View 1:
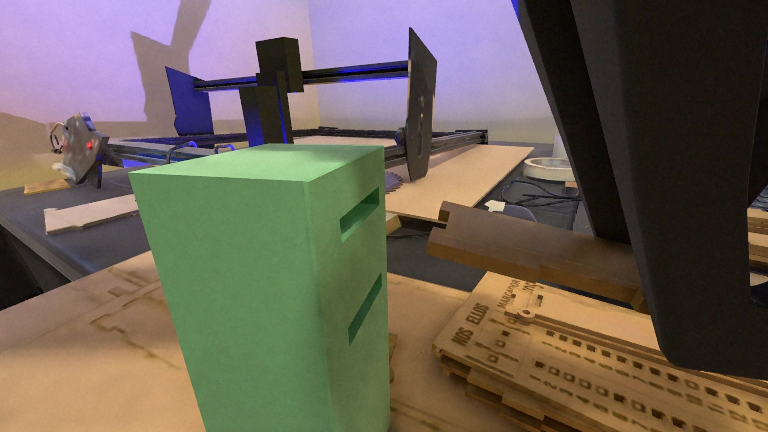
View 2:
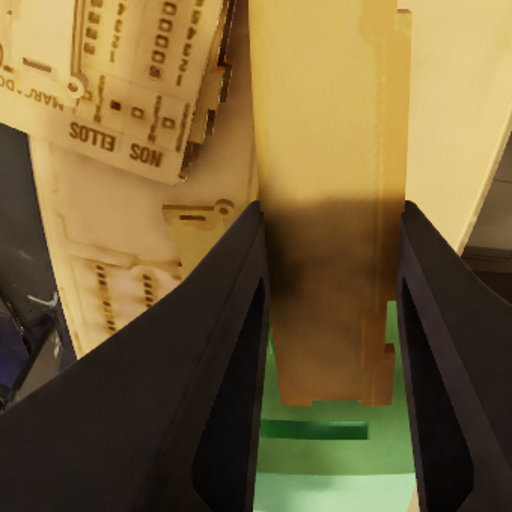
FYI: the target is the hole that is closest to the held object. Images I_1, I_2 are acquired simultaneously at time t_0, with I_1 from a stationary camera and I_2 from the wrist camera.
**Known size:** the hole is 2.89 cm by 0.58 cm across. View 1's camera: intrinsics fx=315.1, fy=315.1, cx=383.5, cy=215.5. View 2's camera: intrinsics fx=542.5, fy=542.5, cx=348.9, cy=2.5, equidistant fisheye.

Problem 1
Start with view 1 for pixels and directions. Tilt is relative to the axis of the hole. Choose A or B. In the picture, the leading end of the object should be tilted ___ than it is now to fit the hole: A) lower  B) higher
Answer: A

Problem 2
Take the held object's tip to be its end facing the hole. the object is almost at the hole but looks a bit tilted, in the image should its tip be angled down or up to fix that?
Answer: its tip should be angled down.

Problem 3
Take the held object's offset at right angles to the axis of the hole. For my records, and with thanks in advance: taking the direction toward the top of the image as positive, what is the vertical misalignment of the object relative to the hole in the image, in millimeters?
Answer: -1.6 mm

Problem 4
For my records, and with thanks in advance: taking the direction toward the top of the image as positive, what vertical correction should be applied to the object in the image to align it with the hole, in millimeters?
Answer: +1.6 mm

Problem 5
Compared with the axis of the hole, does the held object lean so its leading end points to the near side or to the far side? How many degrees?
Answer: 3° to the near side

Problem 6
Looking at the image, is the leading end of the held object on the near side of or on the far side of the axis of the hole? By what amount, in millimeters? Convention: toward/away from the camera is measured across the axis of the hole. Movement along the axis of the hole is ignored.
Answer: 5.7 mm to the near side

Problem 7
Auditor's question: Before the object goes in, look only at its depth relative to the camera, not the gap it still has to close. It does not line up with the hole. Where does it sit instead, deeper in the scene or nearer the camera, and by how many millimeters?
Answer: Nearer the camera, 5.7 mm
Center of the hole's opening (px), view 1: (362, 210)
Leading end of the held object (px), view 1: (435, 222)
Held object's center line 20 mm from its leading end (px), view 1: (528, 246)
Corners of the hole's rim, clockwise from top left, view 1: (339, 219), (379, 186), (379, 204), (341, 244)
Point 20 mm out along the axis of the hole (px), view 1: (441, 216)
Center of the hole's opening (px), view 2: (314, 430)
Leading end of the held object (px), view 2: (335, 402)
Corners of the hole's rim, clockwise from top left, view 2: (260, 418), (369, 421), (370, 439), (258, 436)
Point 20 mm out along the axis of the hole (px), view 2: (310, 398)
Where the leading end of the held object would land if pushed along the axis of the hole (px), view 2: (337, 432)
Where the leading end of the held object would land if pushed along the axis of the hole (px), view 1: (354, 216)

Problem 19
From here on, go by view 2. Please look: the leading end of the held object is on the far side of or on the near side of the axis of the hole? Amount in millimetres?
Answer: 1.1 mm to the near side

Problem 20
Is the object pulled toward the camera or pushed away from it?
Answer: pulled
